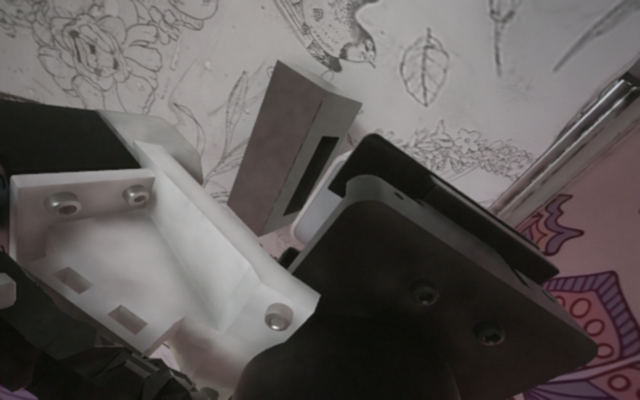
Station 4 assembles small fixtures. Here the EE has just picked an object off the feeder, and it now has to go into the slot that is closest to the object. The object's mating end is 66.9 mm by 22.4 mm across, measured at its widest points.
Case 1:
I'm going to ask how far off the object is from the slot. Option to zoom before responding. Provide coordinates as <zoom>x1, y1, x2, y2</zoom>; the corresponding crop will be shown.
<zoom>190, 60, 390, 260</zoom>
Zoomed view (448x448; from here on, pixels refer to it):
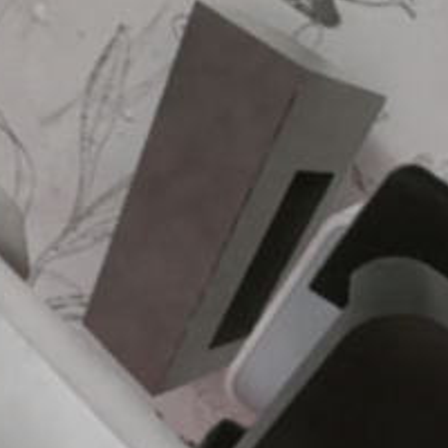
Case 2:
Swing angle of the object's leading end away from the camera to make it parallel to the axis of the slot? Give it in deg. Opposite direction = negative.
+13.1
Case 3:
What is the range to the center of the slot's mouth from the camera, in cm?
18.2 cm
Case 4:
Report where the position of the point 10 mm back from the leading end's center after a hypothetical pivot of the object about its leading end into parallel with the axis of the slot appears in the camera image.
[311, 315]
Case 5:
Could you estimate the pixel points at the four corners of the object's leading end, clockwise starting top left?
[331, 210], [355, 199], [250, 355], [218, 383]
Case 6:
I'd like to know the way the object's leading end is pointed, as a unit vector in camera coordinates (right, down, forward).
[-0.78, -0.61, 0.12]
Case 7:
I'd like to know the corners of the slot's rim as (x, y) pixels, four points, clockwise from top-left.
[296, 170], [336, 172], [248, 336], [206, 351]
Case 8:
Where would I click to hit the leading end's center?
[285, 293]
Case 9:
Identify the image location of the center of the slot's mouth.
[269, 264]
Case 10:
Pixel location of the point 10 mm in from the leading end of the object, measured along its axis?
[313, 315]
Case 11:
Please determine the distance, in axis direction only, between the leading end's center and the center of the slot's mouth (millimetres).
18.0 mm
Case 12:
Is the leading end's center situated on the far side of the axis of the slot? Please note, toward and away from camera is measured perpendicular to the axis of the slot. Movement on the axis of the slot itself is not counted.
No
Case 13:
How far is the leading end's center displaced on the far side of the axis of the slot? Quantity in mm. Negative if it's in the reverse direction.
-18.6
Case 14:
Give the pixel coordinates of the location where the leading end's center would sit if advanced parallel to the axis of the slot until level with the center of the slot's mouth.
[240, 256]
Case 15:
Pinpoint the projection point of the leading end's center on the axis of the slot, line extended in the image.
[310, 298]
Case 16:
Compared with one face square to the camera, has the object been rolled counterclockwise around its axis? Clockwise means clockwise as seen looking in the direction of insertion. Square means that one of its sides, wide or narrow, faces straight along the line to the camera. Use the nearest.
Yes
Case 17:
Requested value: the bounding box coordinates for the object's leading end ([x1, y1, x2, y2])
[218, 199, 355, 383]
